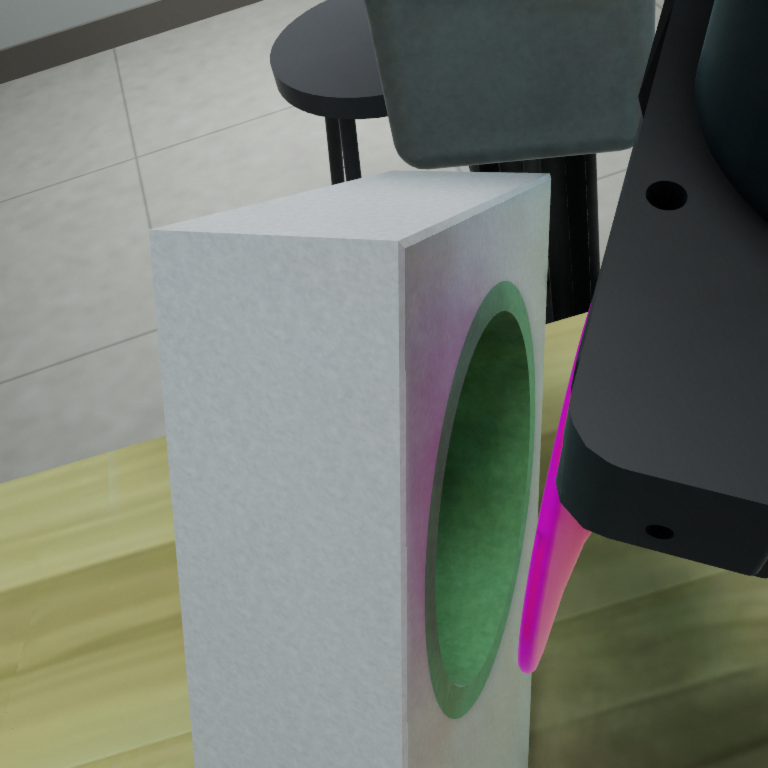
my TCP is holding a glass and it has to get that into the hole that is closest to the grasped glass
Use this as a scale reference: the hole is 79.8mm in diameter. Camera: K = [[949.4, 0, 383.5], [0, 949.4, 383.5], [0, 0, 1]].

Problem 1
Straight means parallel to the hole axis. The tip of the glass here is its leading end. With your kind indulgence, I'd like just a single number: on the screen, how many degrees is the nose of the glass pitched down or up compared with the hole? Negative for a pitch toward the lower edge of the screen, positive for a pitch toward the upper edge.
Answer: +5°
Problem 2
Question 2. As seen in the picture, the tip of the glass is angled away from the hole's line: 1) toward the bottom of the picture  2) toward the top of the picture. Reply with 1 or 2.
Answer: 2
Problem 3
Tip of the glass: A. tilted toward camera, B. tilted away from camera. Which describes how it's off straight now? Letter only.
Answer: A
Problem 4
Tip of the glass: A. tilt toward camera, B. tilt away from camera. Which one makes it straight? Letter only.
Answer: B
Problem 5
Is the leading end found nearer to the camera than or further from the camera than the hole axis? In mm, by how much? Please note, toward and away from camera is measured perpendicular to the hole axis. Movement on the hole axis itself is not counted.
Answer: Nearer, 19.3 mm
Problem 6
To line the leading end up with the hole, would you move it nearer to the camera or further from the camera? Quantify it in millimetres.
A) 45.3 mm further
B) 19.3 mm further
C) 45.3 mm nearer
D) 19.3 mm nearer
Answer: B
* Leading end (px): (563, 471)
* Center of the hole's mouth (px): (490, 496)
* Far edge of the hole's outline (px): (524, 498)
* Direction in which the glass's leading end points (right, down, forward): [-0.94, -0.20, 0.27]
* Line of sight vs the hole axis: 78°
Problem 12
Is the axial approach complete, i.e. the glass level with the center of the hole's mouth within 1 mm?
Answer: No
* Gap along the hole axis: 17.7 mm
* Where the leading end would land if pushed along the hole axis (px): (473, 460)
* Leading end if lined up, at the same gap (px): (573, 507)
